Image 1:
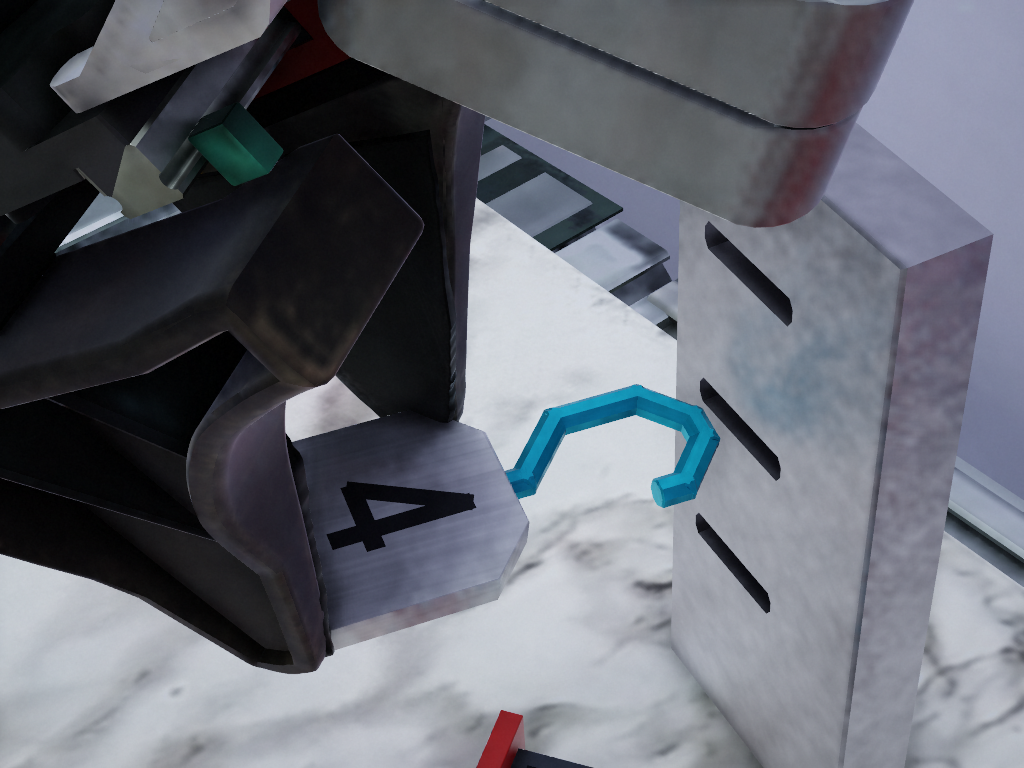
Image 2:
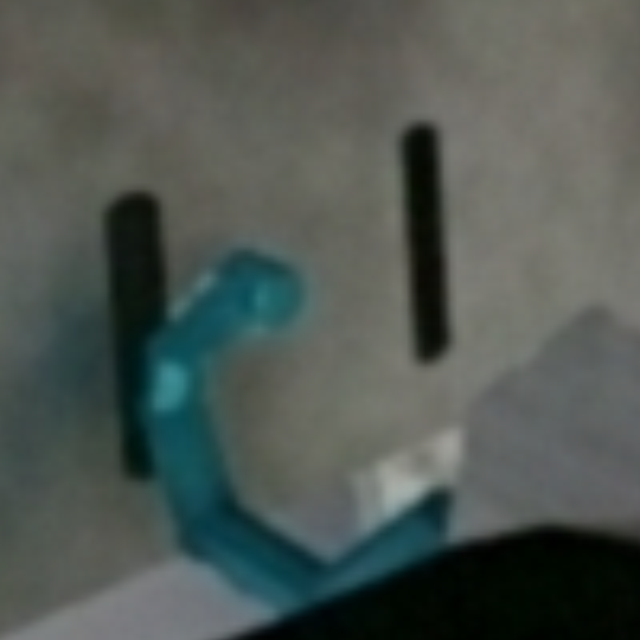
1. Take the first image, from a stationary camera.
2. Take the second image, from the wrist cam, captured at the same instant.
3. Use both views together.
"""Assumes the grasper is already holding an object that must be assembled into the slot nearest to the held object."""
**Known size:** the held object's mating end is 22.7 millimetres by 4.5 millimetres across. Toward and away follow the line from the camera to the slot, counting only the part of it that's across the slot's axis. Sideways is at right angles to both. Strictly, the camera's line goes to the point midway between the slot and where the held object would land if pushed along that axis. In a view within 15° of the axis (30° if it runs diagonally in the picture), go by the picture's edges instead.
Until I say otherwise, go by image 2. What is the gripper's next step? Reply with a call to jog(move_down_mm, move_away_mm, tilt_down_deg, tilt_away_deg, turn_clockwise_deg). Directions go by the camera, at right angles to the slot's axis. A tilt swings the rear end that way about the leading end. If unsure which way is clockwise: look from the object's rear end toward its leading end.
jog(-1.9, 0.6, -6, 0, -11)
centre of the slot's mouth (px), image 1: [739, 428]
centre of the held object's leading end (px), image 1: [711, 426]
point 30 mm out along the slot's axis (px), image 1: [575, 496]
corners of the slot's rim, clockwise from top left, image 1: [700, 373], [781, 460], [779, 484], [699, 397]
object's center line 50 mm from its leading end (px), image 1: [416, 512]
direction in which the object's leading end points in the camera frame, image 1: [0.92, -0.25, 0.29]
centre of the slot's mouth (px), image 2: [142, 336]
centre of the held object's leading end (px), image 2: [160, 368]
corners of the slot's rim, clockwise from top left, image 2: [101, 199], [158, 185], [180, 467], [125, 490]
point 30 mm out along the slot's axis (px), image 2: [399, 420]
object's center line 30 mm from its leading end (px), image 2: [418, 513]
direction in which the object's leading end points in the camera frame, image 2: [-0.69, -0.10, 0.72]
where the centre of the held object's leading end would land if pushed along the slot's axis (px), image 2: [127, 357]
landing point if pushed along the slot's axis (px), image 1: [735, 416]
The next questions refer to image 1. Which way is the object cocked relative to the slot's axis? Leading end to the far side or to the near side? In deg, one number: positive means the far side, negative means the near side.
-1.4
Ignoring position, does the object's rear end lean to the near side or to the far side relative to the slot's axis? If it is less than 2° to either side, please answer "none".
none
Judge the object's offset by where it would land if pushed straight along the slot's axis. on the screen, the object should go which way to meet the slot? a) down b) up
a
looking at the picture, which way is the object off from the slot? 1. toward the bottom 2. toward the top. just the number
2
